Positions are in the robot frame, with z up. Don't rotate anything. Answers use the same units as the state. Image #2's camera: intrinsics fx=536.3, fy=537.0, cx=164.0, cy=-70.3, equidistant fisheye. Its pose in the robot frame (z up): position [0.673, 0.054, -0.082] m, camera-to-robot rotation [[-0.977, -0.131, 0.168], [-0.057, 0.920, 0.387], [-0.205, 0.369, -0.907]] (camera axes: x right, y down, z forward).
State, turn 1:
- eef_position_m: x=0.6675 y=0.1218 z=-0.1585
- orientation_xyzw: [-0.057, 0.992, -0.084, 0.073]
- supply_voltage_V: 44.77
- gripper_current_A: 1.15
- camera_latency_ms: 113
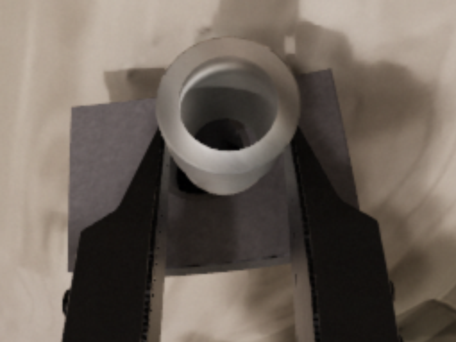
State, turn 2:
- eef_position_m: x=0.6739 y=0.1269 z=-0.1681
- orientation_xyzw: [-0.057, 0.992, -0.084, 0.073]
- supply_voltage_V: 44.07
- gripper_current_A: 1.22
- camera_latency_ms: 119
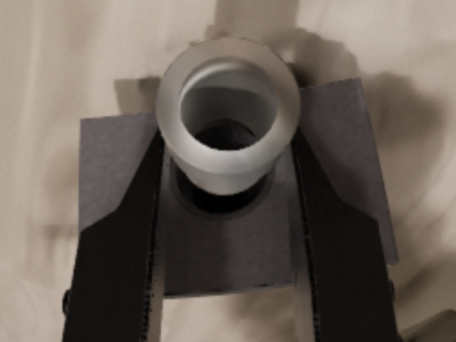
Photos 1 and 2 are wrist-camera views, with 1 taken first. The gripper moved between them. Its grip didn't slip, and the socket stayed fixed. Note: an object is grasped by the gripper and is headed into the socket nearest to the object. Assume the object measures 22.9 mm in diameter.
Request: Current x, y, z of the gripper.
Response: x=0.6739 y=0.1269 z=-0.1681
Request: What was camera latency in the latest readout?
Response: 119 ms
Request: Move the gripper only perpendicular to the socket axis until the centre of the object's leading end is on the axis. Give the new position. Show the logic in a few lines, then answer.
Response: Now at x=0.6739 y=0.1269 z=-0.1681
Move by x=0.0027 y=0.0007 z=0.0003
x: 0.6739 + 0.0027 = 0.6766
y: 0.1269 + 0.0007 = 0.1276
z: -0.1681 + 0.0003 = -0.1678
=> x=0.6766 y=0.1276 z=-0.1678
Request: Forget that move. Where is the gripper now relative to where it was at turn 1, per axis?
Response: x=0.0064 y=0.0051 z=-0.0096
